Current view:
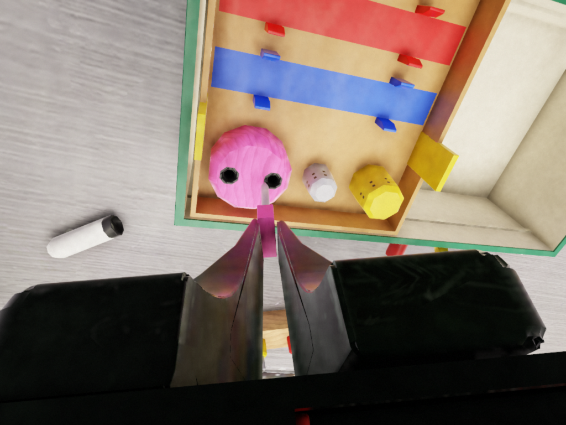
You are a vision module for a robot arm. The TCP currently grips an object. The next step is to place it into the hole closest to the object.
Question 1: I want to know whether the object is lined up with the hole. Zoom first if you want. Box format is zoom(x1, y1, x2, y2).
zoom(220, 130, 320, 230)
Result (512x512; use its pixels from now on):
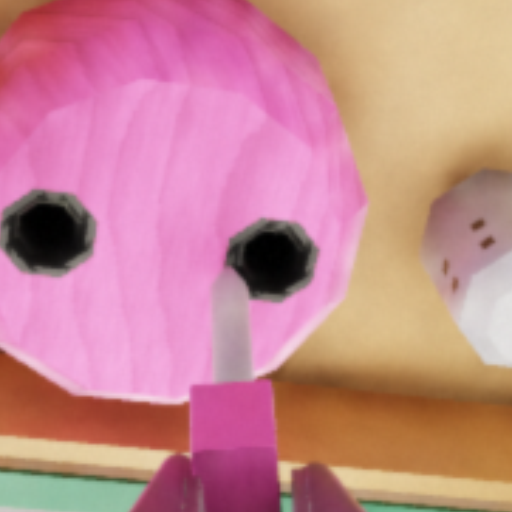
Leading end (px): (227, 272)
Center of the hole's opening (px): (271, 261)
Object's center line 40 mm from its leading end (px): (240, 497)
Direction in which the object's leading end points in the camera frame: [-0.07, -0.56, 0.82]
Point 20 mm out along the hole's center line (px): (297, 357)
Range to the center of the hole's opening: 18.8 cm
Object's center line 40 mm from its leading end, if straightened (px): (276, 491)
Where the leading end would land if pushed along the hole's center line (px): (226, 265)
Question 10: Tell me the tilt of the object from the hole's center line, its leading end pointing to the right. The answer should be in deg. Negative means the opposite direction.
5
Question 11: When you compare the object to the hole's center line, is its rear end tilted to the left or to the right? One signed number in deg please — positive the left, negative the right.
5
